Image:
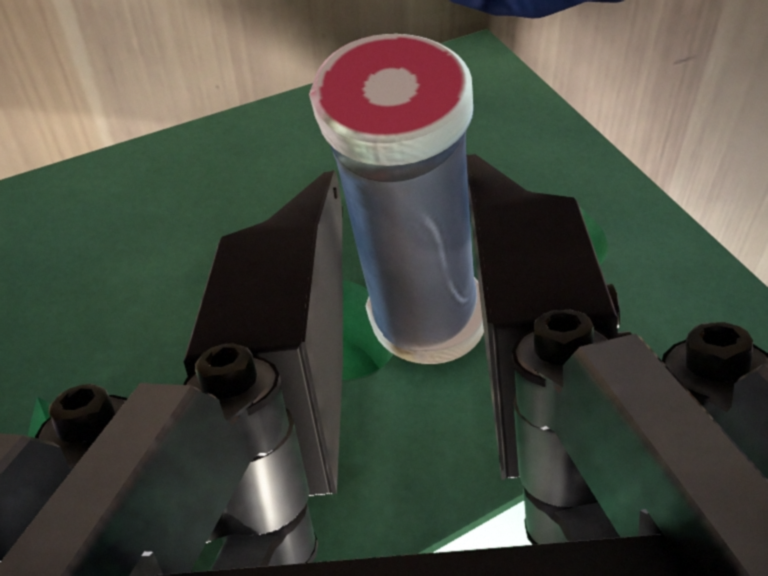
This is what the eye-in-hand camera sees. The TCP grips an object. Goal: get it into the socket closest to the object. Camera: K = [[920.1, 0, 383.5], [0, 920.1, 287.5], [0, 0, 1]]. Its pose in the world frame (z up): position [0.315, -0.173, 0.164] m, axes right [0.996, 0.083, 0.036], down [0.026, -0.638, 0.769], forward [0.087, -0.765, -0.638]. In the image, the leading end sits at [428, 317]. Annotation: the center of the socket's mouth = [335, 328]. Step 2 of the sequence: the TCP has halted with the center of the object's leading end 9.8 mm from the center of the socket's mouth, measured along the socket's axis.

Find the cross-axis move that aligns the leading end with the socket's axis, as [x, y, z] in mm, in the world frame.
[-16.0, 0.0, -4.5]

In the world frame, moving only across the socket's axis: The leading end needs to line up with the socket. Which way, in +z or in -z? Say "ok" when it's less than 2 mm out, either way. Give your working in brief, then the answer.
Move right ≈ -16.5 mm, along [0.99, 0.00, 0.14]
Move away from the camera ≈ 2.3 mm, along [0.14, 0.00, -0.99]
z: -16.5 × 0.14 + 2.3 × -0.99 = -4.6 mm
Answer: -z

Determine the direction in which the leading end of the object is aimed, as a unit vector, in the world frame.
[0.18, -0.98, -0.08]

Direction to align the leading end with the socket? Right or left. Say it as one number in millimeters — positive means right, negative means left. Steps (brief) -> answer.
Leading end at [428, 317], socket at [335, 328]
Gap along the axis ≈ 9.8 mm
Pushed straight in, it lands at [421, 350]
Its miss has a component of 88.9 px right
Scale that way ≈ 5.39 px/mm
Offset = 88.9 / 5.39 = 16.5 mm
Answer: -16.5

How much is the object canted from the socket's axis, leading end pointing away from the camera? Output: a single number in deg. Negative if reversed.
6

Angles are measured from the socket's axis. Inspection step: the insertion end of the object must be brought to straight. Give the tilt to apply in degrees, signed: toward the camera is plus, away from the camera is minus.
6°

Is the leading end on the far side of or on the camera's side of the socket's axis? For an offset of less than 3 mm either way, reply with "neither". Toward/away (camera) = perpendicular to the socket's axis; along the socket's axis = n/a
neither

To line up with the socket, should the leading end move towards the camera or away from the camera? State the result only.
Away
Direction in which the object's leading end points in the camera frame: [0.10, 0.57, 0.82]
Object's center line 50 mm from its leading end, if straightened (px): [472, 90]
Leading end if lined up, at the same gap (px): [337, 295]
